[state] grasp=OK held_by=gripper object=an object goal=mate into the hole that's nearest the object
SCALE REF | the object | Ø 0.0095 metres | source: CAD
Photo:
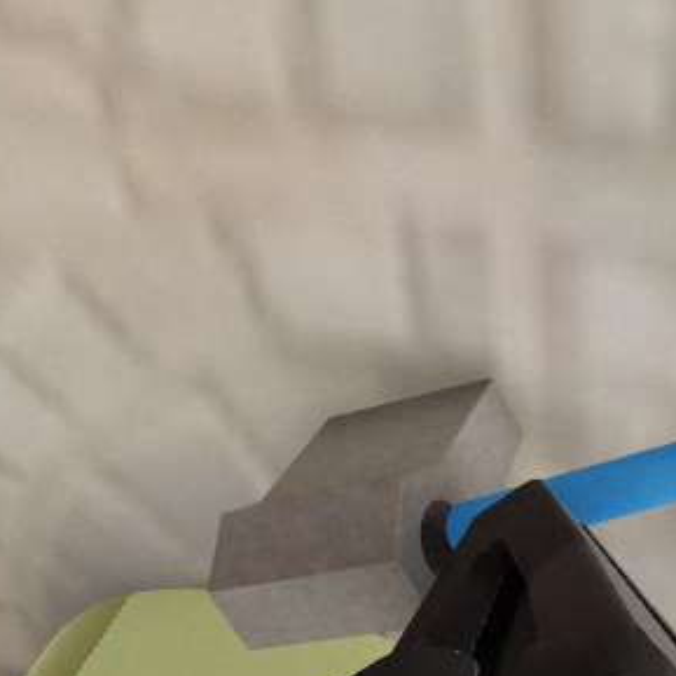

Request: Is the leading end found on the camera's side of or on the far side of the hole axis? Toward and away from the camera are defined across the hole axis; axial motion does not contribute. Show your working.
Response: Leading end at (462, 531), hole at (443, 539)
Gap along the axis ≈ 1.9 mm
Pushed straight in, it lands at (453, 533)
Its miss has a component of 10.4 px away from the camera
Scale that way ≈ 3.24 px/mm
Offset = 10.4 / 3.24 = 3.2 mm
Answer: far side

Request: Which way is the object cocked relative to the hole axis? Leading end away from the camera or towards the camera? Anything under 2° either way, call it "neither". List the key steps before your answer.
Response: If it were straight, the object would be seen about 57° from end-on
It's seen about 47° from end-on
Its tail end leans 57 - 47 = 10° towards the camera, so its leading end points away from the camera
Answer: away

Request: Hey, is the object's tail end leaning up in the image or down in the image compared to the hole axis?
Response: up
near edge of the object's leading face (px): (443, 535)
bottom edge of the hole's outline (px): (449, 580)
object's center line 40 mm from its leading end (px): (647, 480)
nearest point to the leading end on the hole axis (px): (452, 537)
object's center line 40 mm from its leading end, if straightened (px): (670, 494)
